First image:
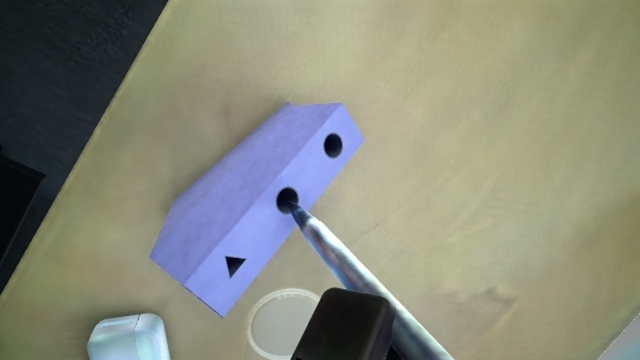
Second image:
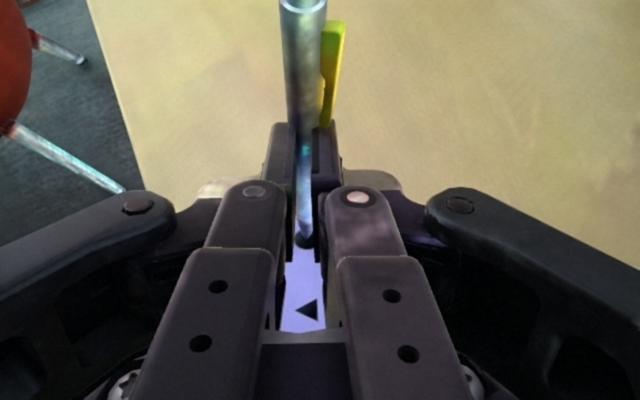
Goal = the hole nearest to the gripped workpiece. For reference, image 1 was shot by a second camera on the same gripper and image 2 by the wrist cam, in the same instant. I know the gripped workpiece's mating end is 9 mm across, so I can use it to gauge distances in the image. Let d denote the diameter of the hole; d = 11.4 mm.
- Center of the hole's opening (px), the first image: (287, 200)

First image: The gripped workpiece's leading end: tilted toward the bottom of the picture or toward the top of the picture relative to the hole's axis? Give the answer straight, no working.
Up

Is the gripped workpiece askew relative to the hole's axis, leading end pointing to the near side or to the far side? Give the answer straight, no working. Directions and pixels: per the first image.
Far side

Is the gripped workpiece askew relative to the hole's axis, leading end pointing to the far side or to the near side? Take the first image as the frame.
Far side
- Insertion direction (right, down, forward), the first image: [-0.63, -0.10, 0.77]
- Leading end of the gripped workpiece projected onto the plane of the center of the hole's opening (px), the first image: (286, 200)
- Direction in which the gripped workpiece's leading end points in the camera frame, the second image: [-0.02, 0.42, 0.91]
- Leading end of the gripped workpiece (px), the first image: (287, 201)
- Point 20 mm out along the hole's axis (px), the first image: (315, 207)
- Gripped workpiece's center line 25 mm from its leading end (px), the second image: (306, 216)
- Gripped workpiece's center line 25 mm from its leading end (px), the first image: (308, 225)

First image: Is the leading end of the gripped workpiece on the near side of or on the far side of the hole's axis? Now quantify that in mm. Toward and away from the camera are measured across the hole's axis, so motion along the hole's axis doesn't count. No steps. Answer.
Near side, 0.5 mm
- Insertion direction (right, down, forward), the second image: [-0.03, 0.70, 0.71]
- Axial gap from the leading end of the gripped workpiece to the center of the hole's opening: 1.1 mm
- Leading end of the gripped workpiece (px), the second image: (306, 238)
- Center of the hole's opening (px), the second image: (307, 239)
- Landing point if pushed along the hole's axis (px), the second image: (306, 240)
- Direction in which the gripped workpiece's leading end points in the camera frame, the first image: [-0.39, -0.32, 0.86]

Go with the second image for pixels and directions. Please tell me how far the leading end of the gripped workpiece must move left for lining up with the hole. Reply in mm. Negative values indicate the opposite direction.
-0.3
